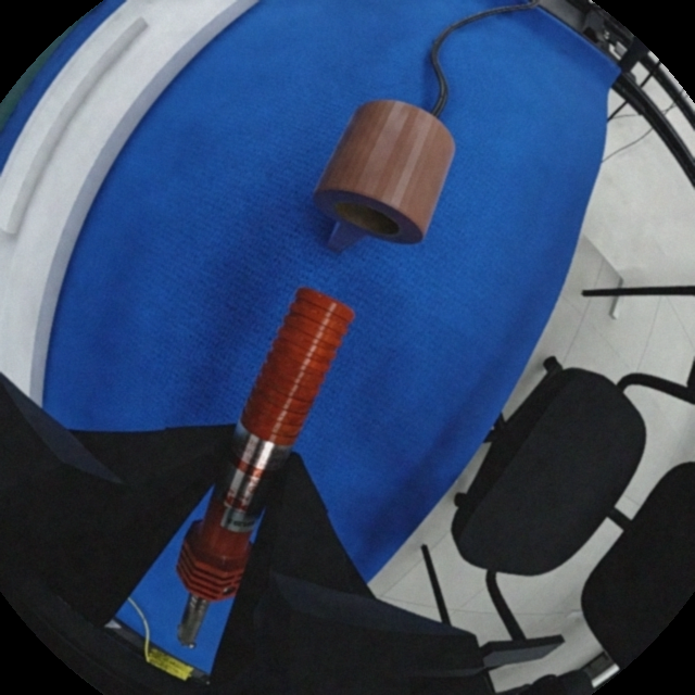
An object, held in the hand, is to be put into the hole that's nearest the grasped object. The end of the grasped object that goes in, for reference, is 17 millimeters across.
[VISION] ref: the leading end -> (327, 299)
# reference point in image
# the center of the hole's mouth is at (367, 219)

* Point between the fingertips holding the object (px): (252, 471)
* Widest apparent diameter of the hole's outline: 69 px
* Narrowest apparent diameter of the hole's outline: 21 px
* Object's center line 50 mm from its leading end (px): (254, 459)
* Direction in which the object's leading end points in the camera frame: [0.43, -0.90, -0.03]
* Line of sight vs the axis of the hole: 72 degrees
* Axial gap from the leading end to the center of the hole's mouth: 2.42 cm
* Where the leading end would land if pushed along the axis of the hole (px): (360, 217)

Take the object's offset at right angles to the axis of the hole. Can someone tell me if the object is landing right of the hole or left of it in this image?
It's landing left of it.

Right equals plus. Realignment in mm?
1.9 mm

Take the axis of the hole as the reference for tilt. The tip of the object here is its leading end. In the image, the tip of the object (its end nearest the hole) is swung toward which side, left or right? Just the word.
right

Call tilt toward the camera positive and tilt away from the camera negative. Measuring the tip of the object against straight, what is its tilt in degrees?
-5°

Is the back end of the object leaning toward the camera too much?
Yes

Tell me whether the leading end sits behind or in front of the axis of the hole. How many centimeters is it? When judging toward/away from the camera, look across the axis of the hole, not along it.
Behind, 0.02 cm
